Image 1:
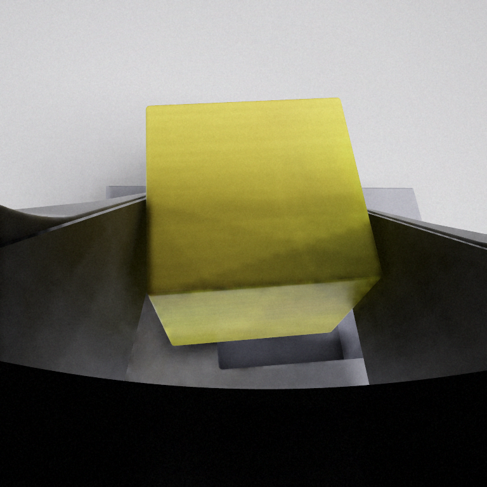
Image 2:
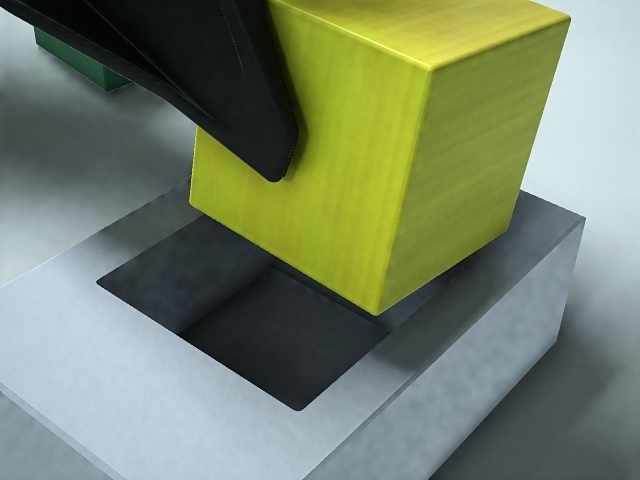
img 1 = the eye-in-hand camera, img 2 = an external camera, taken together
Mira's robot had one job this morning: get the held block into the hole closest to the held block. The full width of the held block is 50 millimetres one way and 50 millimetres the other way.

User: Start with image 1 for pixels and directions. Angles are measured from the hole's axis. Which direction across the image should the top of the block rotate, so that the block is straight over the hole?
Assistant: Right
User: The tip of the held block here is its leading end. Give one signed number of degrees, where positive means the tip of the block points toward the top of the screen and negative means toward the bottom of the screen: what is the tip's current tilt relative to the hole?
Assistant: -1.6
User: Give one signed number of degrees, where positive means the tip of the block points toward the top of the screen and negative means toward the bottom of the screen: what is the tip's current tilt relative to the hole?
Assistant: -1.6
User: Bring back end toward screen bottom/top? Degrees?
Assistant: Toward screen bottom, 1.6°
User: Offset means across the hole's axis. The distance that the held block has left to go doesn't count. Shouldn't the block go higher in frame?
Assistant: No
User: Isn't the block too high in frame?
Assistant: Yes
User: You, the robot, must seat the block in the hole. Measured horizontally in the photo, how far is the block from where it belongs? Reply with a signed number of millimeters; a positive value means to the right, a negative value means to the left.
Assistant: -18 mm
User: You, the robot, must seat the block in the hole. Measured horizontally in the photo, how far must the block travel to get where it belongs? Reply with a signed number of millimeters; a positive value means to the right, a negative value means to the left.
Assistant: +18 mm
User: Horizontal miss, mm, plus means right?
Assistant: -18 mm
